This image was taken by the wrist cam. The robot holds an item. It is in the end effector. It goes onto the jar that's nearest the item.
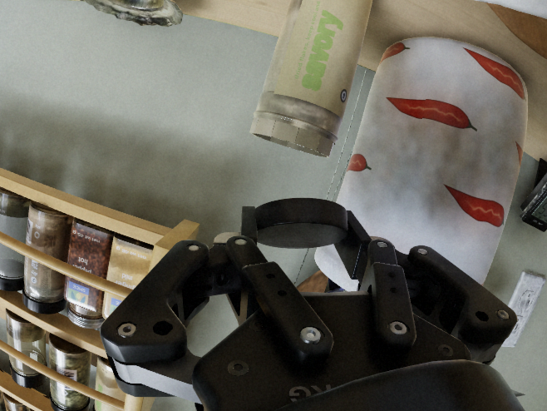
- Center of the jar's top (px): (289, 145)
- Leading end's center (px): (299, 215)
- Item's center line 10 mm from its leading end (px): (299, 234)
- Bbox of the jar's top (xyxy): [250, 132, 329, 158]
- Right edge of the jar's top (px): (330, 158)
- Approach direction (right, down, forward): [0.29, -0.95, -0.13]
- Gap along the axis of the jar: 33.6 mm
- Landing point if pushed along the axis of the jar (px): (318, 154)
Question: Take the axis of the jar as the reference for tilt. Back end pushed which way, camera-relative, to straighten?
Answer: Away from the camera.
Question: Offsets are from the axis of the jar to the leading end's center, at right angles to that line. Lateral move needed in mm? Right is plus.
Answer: -15.8 mm
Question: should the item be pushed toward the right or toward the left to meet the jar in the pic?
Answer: toward the left
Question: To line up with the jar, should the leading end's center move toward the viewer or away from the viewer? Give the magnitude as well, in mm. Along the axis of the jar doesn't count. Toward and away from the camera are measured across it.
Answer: Can't tell exactly from this view: somewhere between 11.0 mm toward and 16.0 mm away. I'd look again from closer, or from another side.
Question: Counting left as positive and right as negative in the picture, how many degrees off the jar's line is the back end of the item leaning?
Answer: -17°
